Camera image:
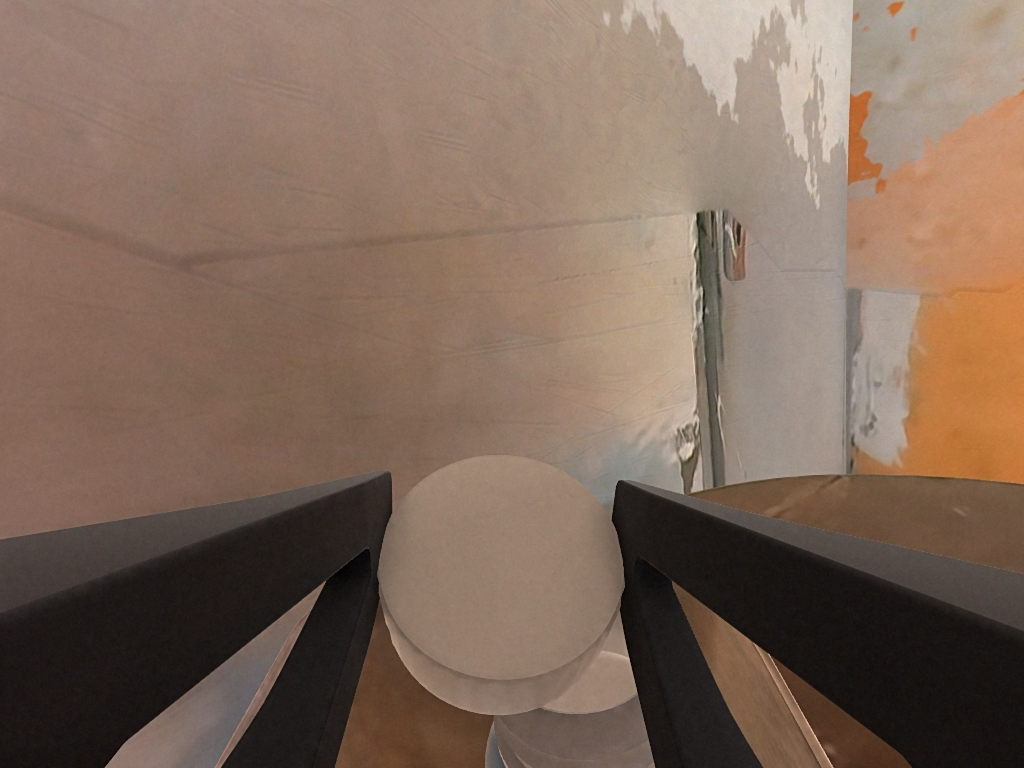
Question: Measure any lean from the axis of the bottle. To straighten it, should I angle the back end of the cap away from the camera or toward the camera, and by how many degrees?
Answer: Away from the camera, 23.7 degrees

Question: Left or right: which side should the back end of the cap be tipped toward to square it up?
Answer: Left

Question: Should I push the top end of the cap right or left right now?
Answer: Left

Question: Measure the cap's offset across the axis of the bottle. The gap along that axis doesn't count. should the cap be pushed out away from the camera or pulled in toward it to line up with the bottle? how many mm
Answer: pulled in toward the camera, 2.2 mm

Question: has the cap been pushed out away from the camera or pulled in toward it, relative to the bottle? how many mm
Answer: pushed out away from the camera, 2.2 mm

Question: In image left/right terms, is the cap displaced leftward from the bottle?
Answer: Yes

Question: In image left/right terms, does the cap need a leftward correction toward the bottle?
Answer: No

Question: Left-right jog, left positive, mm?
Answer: -12.6 mm
